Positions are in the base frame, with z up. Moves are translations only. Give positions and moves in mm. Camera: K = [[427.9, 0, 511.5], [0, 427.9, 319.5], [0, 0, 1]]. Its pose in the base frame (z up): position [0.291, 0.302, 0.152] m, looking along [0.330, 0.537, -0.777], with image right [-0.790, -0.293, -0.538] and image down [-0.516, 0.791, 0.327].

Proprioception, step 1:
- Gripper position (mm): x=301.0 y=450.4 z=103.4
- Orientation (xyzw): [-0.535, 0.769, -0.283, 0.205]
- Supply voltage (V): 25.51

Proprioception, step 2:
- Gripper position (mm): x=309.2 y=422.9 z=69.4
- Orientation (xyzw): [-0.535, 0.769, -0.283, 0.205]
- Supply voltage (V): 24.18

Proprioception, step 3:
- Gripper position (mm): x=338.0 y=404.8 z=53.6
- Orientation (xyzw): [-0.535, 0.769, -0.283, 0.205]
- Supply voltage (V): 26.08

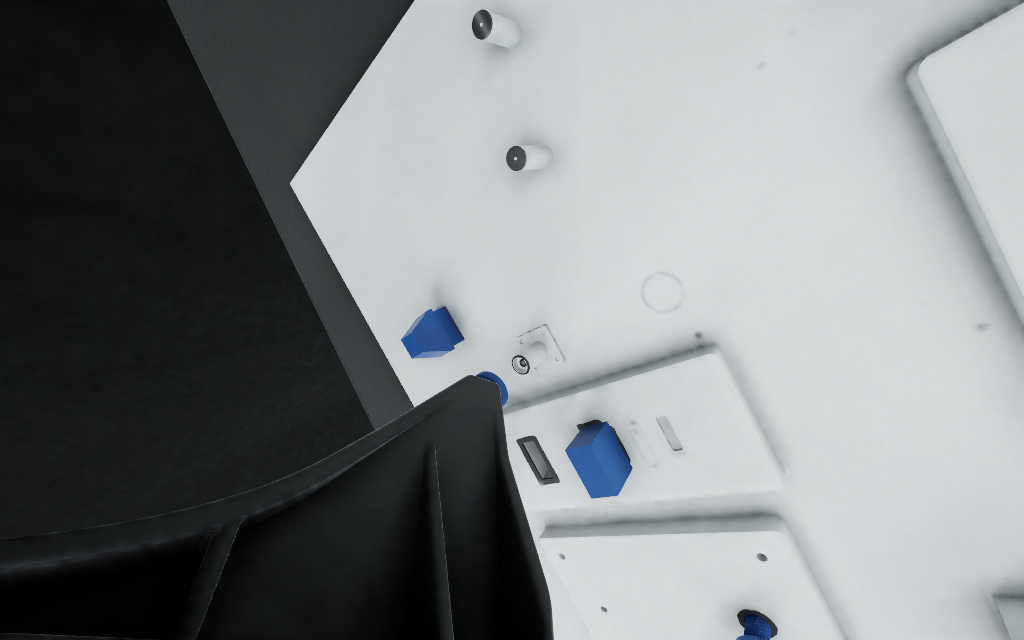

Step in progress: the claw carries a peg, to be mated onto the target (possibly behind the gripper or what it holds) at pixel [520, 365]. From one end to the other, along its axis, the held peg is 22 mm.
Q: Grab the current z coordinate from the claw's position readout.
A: 53.6
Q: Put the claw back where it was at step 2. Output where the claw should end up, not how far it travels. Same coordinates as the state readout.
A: x=309.2 y=422.9 z=69.4
